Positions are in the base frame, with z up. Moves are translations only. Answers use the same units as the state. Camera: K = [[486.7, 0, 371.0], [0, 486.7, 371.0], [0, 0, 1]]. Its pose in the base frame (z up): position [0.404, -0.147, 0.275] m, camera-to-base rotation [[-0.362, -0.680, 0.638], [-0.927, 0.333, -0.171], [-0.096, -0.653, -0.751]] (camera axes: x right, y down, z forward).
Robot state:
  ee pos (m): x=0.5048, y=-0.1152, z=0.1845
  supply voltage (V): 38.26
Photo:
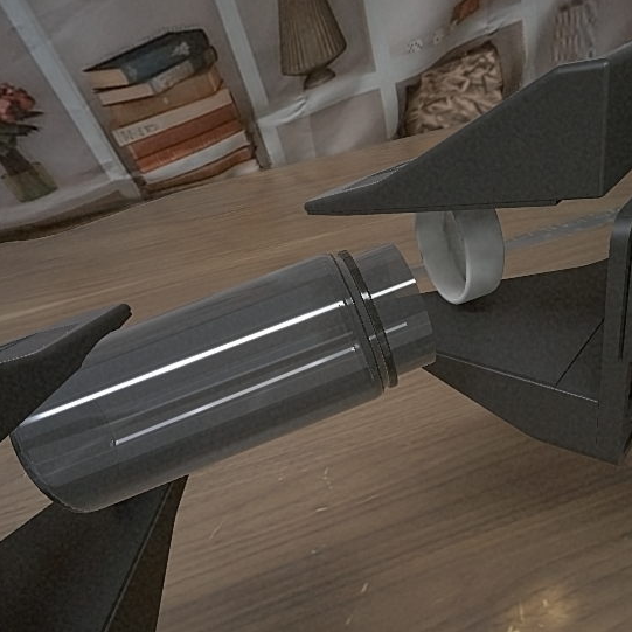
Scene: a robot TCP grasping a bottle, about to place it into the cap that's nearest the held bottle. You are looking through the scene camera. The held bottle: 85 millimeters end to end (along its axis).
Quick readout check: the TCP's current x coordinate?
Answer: 0.5048
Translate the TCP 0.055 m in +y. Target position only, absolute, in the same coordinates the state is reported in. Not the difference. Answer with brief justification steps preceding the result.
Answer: Now at x=0.5048, y=-0.1152, z=0.1845
Move by x=0.0000, y=0.0550, z=0.0000
x: 0.5048 + 0.0000 = 0.5048
y: -0.1152 + 0.0550 = -0.0602
z: 0.1845 + 0.0000 = 0.1845
So: x=0.5048, y=-0.0602, z=0.1845
